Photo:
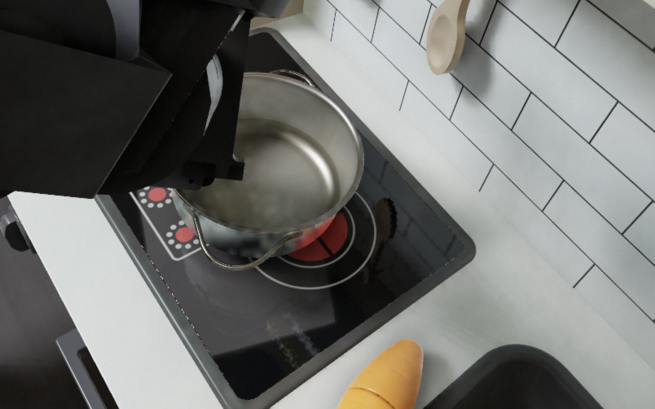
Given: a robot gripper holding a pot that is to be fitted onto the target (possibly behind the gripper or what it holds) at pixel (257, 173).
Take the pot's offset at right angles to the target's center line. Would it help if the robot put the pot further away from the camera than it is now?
Yes

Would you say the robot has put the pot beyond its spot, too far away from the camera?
No

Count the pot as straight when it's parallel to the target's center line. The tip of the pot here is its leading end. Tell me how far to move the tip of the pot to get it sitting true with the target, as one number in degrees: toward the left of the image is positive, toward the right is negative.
-5°

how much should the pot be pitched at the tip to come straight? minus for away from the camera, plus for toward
+3°

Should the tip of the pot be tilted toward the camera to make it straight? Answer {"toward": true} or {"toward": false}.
{"toward": true}

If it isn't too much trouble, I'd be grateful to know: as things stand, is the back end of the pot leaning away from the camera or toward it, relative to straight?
Toward
